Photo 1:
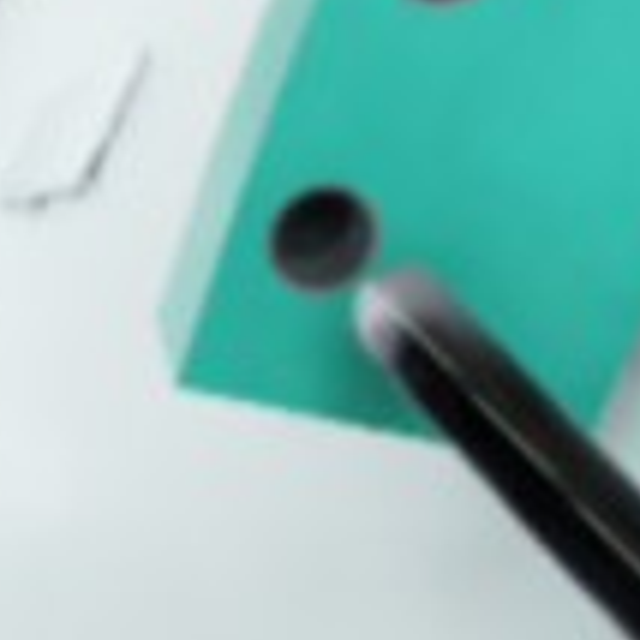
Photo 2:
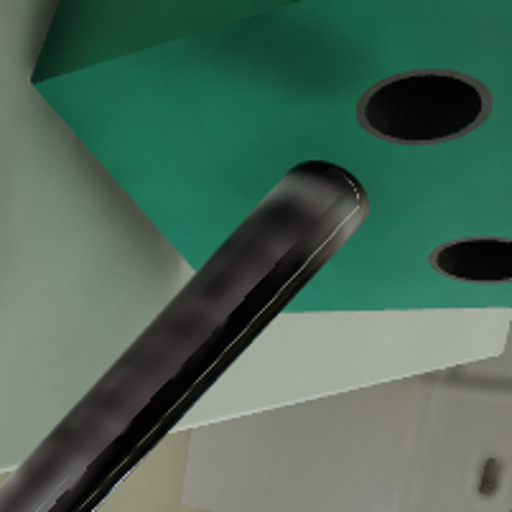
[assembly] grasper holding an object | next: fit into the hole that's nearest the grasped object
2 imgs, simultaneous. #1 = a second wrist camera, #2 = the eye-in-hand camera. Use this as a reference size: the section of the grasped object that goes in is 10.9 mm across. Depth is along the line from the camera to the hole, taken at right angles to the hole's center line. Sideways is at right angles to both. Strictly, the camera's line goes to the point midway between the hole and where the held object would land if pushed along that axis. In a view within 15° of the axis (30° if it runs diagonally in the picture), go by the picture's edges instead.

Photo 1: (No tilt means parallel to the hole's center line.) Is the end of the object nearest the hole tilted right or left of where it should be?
left

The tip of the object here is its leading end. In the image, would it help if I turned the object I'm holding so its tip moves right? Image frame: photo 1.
Yes

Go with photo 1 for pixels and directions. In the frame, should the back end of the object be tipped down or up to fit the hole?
up

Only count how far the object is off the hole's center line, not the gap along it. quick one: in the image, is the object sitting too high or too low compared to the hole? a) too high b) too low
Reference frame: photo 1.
b

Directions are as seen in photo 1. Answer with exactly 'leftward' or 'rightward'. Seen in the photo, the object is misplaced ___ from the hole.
rightward
